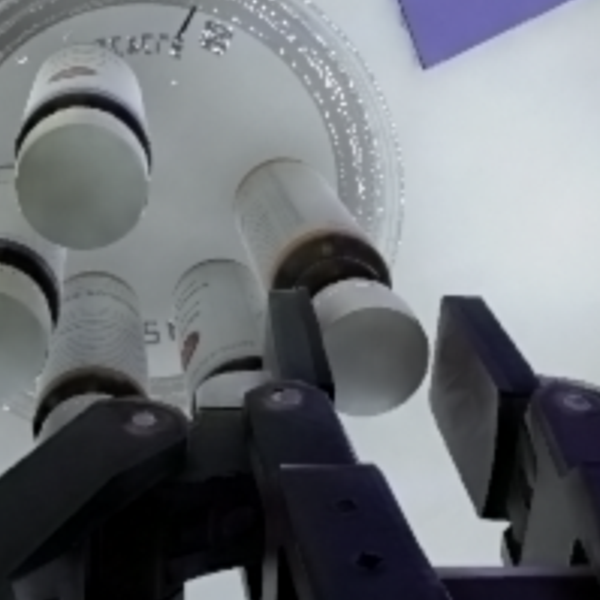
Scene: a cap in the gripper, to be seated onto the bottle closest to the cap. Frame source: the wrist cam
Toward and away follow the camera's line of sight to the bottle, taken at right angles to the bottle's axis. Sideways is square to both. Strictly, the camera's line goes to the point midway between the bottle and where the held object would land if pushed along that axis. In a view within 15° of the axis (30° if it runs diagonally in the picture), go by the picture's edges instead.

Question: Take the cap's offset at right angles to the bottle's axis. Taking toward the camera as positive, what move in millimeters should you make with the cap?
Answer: 2.2 mm
